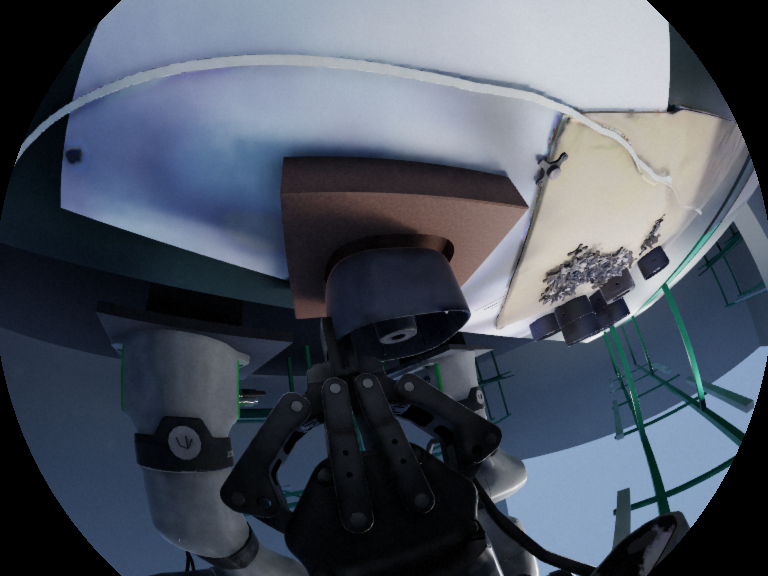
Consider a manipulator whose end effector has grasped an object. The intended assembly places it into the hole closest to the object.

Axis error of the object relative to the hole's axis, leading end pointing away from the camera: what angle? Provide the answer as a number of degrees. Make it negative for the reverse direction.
1
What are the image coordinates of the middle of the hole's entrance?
[387, 275]
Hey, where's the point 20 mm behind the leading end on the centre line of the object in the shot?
[390, 308]
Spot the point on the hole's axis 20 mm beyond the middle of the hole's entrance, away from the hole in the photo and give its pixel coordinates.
[394, 301]
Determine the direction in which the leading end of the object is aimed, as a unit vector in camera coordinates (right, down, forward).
[-0.22, -0.85, 0.47]
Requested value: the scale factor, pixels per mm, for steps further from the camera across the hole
0.7
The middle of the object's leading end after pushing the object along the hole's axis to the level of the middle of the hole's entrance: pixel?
[382, 276]
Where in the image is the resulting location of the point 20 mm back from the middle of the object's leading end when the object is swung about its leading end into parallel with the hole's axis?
[390, 308]
